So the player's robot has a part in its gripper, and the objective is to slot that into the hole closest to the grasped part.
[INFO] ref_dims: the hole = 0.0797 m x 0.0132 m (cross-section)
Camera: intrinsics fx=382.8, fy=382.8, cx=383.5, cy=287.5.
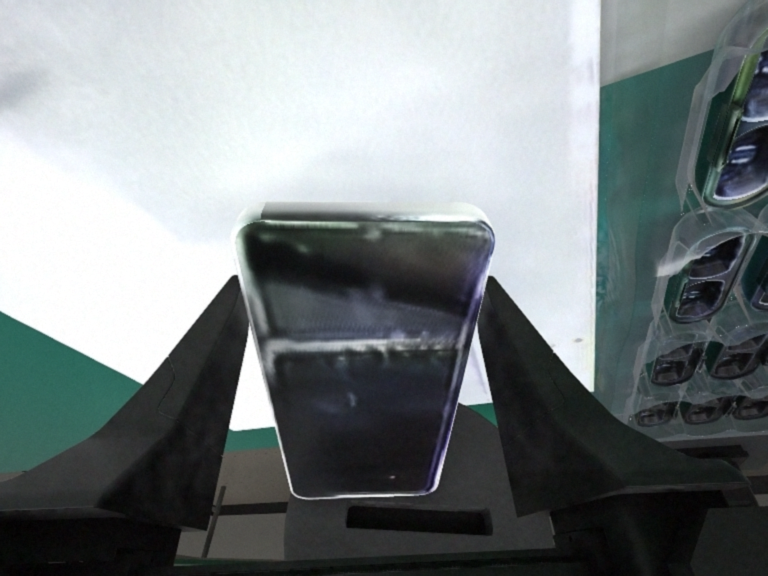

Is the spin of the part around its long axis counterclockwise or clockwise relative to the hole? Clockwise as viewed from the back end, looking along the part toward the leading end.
counterclockwise
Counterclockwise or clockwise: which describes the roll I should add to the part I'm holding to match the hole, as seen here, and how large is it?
Clockwise, 5°.
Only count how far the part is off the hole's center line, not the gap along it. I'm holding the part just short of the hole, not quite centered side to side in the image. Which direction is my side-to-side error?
Leftward.
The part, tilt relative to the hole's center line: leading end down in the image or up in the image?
down
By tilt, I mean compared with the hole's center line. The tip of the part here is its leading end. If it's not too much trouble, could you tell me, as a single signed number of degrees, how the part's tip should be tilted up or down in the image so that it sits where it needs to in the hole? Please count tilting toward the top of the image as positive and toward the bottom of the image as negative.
+14°
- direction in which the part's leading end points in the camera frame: [-0.03, 0.80, 0.60]
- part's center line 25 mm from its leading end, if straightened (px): (364, 476)
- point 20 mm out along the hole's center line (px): (422, 510)
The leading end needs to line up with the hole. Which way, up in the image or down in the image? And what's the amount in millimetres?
13.7 mm down
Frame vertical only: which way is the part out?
Toward the top
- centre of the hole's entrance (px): (418, 517)
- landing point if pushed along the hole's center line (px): (365, 489)
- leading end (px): (365, 487)
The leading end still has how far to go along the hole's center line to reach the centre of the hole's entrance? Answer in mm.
Hard to tell from nearly end-on: roughly 0 to 12 mm. A look from the side would settle it.
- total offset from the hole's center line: 32.4 mm
